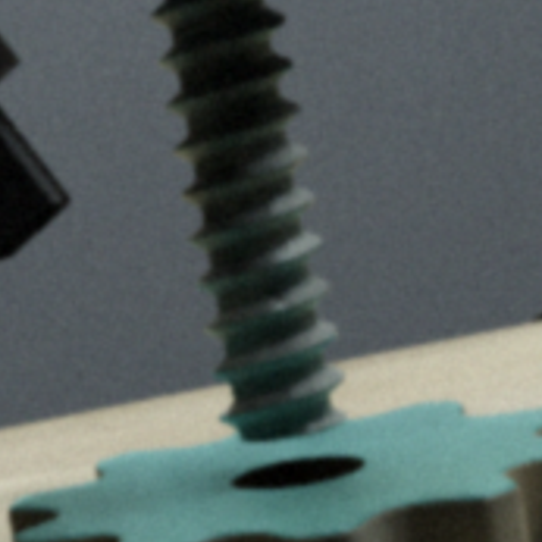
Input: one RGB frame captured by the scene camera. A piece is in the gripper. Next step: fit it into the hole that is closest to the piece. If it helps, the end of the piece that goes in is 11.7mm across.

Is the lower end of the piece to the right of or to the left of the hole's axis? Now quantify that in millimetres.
0.1 mm left
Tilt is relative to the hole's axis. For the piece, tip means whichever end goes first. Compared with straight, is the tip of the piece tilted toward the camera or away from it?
The tip is tilted 4° toward the camera.
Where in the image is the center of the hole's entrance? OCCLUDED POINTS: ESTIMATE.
(297,472)
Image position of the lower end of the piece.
(290,433)
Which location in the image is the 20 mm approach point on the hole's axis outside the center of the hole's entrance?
(263,252)
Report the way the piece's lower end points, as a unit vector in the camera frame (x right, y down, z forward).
[0.17, 0.98, 0.09]
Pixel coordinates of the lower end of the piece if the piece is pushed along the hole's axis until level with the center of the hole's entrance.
(295,468)
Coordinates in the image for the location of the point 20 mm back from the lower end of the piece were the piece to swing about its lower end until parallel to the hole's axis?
(255,213)
